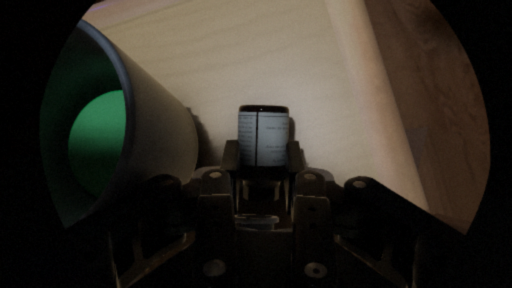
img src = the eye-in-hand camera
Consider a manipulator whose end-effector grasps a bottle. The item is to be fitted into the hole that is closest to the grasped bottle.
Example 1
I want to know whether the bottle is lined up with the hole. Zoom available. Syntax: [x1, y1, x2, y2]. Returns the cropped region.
[190, 80, 350, 240]
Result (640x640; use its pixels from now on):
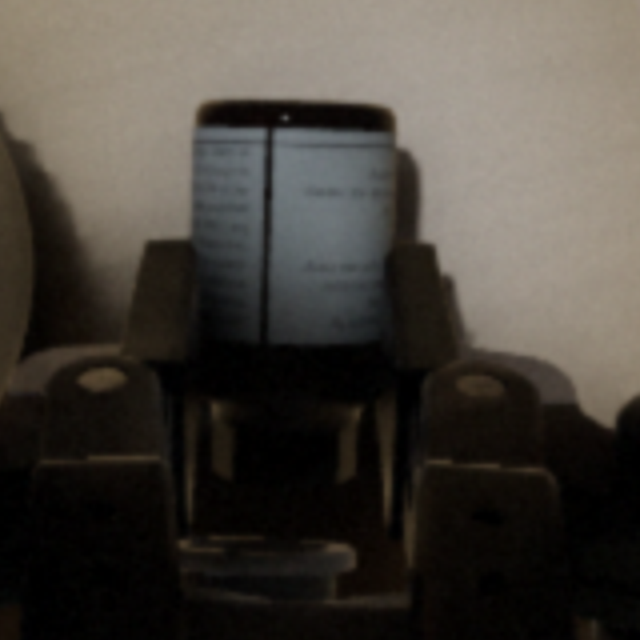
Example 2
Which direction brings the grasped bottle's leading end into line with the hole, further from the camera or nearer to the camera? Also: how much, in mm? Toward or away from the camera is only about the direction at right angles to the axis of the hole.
Unclear from this view: somewhere between 7.0 mm nearer and 18.0 mm further. I'd look again from closer, or from another side.
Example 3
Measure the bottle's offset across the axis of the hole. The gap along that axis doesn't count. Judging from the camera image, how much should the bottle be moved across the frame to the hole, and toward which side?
3.1 mm toward the left
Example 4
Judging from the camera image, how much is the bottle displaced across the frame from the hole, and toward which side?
3.1 mm toward the right
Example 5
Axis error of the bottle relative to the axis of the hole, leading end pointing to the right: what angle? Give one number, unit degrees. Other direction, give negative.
0
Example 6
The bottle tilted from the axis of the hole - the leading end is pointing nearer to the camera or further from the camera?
further
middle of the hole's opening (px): [257, 545]
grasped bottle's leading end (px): [283, 472]
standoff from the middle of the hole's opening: 9.2 mm
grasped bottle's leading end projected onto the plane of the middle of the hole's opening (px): [282, 545]
